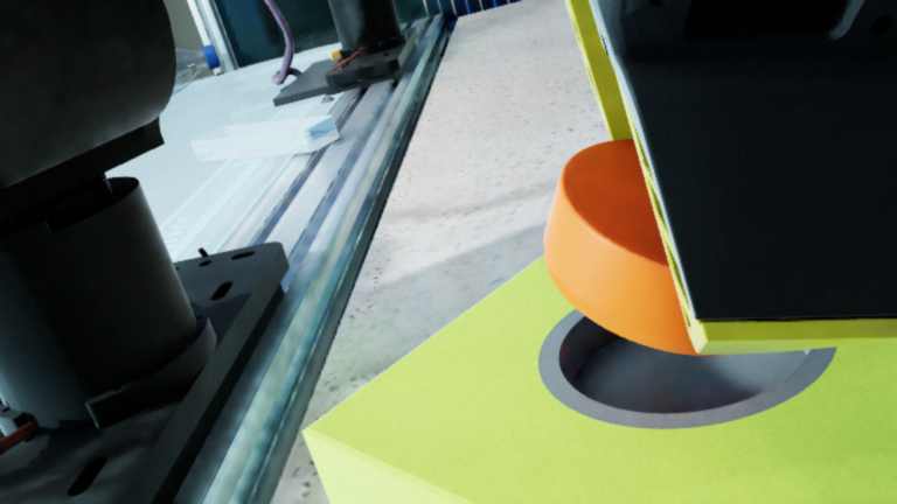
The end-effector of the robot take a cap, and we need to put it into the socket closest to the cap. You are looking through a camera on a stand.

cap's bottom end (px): (663, 273)
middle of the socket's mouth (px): (679, 339)
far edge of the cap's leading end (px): (659, 211)
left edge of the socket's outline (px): (558, 355)
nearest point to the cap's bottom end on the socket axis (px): (668, 274)

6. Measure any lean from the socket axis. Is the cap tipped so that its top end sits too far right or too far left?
right

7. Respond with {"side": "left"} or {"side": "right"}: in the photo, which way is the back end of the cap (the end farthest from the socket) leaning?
{"side": "right"}

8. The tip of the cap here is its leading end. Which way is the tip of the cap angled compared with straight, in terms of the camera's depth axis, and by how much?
Away from the camera, 10.0°

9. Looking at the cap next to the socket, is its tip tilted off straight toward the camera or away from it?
Its tip is tilted off away from the camera.

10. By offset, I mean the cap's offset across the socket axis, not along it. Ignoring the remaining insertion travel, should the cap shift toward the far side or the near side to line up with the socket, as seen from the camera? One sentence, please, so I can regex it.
It should shift toward the near side.
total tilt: 24.9°
